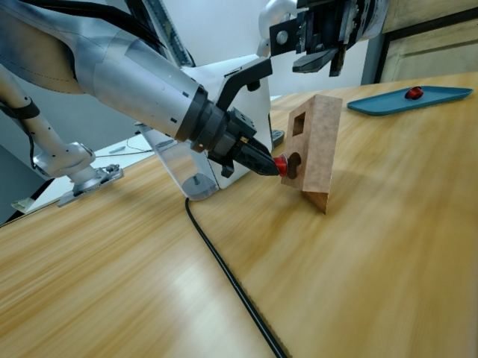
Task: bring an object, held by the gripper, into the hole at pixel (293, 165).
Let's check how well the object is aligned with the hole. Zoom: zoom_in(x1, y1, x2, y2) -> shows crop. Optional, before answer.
zoom_in(240, 120, 340, 220)
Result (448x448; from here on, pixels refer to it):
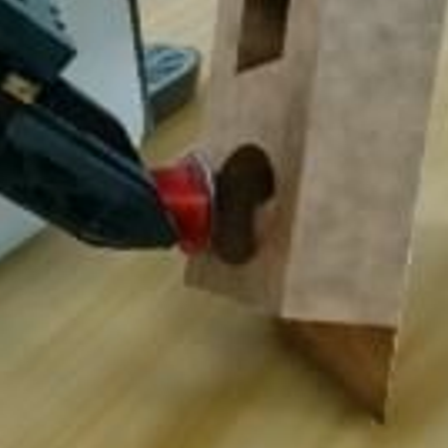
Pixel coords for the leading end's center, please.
(193, 203)
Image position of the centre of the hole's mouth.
(238, 205)
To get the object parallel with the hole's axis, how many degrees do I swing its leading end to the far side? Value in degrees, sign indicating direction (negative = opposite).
0
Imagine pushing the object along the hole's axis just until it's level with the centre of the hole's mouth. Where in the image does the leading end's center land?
(203, 204)
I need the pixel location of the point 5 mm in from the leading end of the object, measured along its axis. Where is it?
(179, 204)
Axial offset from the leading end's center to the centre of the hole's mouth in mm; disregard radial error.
4 mm
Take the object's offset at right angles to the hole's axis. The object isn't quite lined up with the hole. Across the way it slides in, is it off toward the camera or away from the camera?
away
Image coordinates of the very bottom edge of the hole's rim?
(230, 266)
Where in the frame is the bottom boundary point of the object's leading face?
(191, 256)
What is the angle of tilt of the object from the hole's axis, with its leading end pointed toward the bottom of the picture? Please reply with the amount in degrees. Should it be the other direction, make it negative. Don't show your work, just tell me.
-7
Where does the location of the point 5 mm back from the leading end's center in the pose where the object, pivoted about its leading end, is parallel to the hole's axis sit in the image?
(179, 202)
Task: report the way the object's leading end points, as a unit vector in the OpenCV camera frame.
[0.99, -0.04, 0.13]
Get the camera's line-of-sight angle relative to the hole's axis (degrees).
61 degrees
